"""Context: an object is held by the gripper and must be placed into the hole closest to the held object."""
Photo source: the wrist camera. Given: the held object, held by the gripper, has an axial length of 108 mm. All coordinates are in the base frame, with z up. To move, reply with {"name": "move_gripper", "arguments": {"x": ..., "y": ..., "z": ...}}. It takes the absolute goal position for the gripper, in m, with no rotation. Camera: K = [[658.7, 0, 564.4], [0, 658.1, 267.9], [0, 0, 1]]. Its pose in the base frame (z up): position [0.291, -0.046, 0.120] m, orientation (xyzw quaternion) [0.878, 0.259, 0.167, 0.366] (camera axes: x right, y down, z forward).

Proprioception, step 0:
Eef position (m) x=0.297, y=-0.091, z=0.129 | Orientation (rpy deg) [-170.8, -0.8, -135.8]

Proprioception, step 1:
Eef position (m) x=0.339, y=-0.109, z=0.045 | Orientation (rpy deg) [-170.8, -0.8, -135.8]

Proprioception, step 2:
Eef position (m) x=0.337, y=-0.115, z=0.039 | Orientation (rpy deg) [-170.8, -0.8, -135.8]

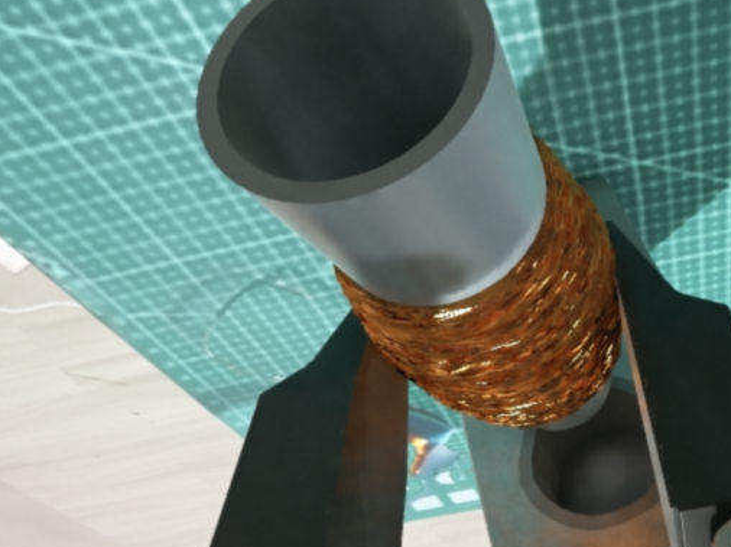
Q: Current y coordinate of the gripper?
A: -0.115

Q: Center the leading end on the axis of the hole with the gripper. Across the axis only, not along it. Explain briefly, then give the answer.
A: Now at x=0.337, y=-0.115, z=0.039
Move by x=0.004, y=0.004, z=0.017
x: 0.337 + 0.004 = 0.341
y: -0.115 + 0.004 = -0.111
z: 0.039 + 0.017 = 0.056
Final answer: {"name": "move_gripper", "arguments": {"x": 0.341, "y": -0.111, "z": 0.056}}

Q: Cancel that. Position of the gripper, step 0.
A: x=0.297, y=-0.091, z=0.129
